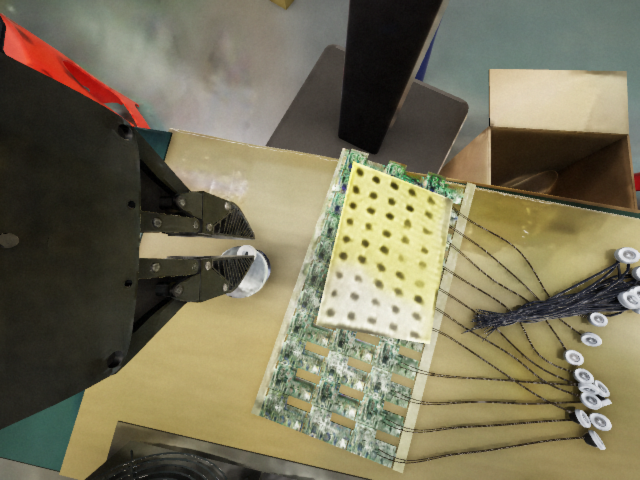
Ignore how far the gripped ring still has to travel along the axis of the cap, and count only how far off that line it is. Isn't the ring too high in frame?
Yes
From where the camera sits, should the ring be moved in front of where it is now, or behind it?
behind
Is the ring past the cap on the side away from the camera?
No
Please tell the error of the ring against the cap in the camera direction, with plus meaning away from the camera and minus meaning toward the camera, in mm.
-7.1 mm
